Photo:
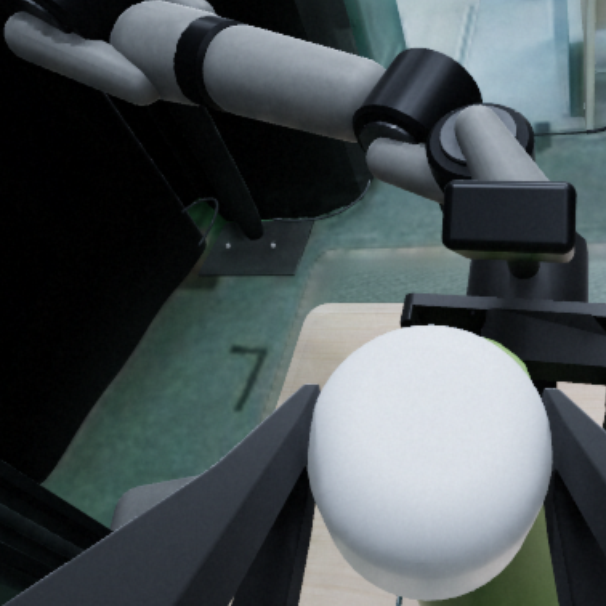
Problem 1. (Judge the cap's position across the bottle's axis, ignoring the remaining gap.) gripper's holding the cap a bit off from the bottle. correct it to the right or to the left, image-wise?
to the right
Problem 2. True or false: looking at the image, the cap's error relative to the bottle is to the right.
False
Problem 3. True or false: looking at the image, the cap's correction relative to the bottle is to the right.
True
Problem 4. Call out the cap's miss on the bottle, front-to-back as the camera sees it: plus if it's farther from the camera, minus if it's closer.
-18.0 mm
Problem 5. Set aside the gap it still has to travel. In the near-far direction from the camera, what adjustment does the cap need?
Move it farther from the camera.
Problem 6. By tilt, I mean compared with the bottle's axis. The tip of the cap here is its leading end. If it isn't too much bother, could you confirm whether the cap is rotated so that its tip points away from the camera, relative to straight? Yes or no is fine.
Yes
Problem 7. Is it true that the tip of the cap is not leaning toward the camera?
Yes
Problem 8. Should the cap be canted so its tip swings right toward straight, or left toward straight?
Right
